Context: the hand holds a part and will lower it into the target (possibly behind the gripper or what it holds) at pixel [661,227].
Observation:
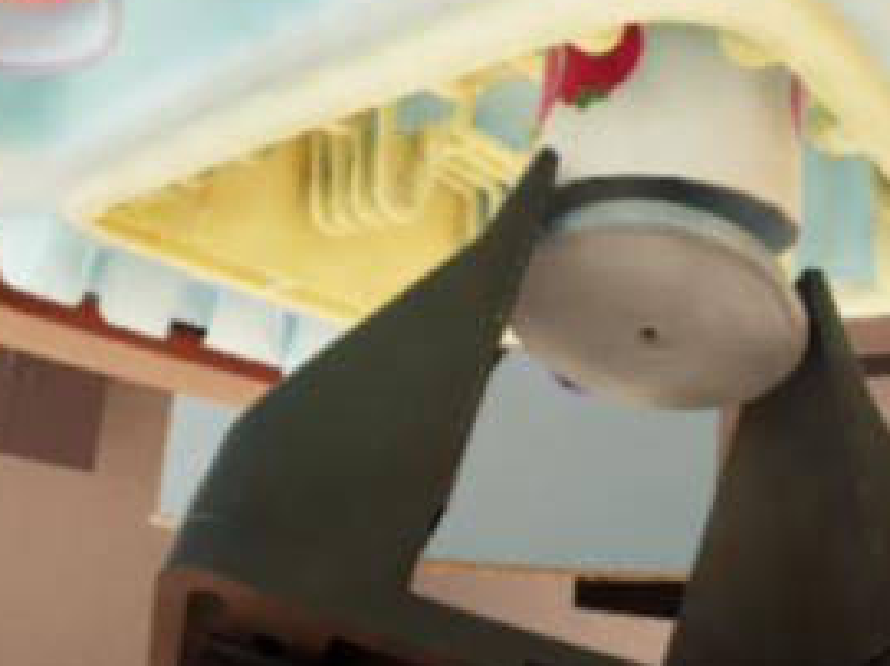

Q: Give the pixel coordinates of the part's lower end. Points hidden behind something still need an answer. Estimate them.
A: [658, 292]
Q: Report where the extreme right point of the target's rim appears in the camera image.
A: [791, 236]
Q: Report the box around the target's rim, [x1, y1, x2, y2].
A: [531, 175, 792, 266]
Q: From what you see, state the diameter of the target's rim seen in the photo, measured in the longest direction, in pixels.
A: 261 px
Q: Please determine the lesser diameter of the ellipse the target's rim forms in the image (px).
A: 90 px
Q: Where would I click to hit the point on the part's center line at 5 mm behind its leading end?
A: [653, 318]
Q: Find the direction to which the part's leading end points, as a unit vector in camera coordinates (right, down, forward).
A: [0.17, -0.76, 0.62]
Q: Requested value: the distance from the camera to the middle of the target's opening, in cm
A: 15.0 cm
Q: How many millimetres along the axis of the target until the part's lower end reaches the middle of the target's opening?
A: 12 mm
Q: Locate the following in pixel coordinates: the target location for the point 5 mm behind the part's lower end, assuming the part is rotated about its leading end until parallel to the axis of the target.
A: [656, 324]
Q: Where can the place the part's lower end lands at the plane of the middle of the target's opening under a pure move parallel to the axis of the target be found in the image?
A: [664, 216]
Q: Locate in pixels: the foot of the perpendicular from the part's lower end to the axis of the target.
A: [655, 301]
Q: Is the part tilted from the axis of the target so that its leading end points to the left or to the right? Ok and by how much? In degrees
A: Right, 6°
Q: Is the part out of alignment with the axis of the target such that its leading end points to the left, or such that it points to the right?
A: Right
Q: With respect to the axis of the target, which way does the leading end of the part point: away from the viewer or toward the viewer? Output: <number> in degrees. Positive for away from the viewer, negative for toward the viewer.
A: 22
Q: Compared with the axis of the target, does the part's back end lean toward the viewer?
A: Yes
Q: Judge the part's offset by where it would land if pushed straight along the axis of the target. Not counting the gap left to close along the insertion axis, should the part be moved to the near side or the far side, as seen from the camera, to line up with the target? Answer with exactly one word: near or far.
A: far
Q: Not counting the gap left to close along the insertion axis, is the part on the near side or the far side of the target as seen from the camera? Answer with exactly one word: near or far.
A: near
